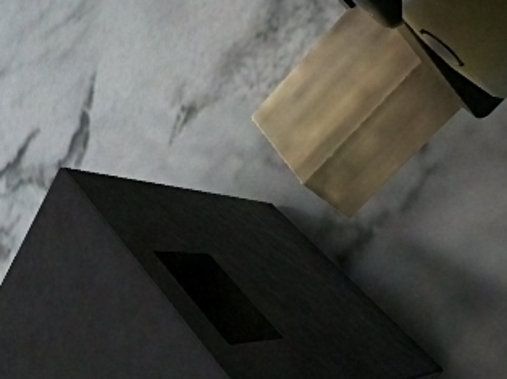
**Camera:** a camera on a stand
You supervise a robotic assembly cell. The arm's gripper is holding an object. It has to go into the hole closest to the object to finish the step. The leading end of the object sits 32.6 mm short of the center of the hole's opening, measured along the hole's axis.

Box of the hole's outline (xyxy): [152, 250, 283, 344]
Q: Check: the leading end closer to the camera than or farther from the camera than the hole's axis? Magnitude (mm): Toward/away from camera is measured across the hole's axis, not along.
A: 2 mm closer
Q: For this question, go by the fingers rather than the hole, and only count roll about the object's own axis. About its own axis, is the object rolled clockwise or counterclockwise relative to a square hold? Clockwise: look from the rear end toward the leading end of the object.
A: Clockwise
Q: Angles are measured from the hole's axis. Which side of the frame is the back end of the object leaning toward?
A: Right
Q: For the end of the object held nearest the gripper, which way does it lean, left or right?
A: right
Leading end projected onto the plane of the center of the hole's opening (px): (213, 295)
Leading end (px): (297, 166)
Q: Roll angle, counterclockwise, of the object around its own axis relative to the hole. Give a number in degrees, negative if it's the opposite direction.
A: -17.6
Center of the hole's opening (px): (218, 294)
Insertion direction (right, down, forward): [-0.52, 0.79, 0.33]
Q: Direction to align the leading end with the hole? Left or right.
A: Right
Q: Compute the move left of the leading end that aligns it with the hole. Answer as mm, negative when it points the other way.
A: -1
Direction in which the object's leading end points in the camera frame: [-0.68, 0.70, 0.22]
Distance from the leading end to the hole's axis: 2 mm
